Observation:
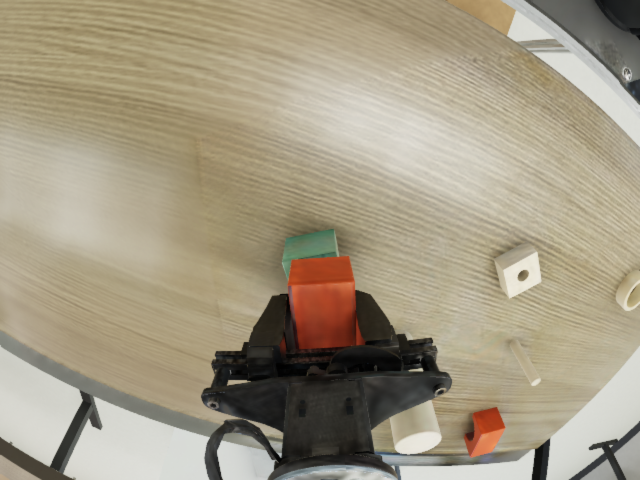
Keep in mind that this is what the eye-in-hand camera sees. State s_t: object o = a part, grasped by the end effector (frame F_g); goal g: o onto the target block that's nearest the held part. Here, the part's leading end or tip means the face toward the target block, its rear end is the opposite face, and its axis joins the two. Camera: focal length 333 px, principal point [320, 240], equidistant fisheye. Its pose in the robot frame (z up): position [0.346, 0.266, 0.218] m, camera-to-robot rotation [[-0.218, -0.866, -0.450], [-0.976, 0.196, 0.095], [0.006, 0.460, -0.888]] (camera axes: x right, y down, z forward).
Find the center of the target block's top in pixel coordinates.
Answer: [320, 300]
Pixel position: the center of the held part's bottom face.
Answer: [324, 306]
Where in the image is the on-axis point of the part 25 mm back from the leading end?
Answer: [324, 331]
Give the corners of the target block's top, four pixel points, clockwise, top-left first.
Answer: [280, 262], [336, 251], [355, 332], [307, 340]
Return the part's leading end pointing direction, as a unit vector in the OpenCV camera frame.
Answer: [-0.01, -0.32, 0.95]
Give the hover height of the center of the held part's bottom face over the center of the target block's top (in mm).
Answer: 6.2 mm
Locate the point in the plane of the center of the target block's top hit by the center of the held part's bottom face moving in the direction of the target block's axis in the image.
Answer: [323, 299]
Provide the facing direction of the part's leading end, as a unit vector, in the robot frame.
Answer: [-0.15, 0.03, -0.99]
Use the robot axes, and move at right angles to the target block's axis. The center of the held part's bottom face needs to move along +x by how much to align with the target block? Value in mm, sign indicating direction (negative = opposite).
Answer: 0.0
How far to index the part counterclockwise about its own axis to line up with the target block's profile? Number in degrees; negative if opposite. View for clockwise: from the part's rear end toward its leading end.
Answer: 8.6
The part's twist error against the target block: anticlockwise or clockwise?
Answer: The twist error is clockwise.
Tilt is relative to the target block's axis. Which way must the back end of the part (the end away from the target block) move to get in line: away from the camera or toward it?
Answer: Away from the camera
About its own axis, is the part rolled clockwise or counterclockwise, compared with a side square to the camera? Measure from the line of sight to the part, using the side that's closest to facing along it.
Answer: Counterclockwise
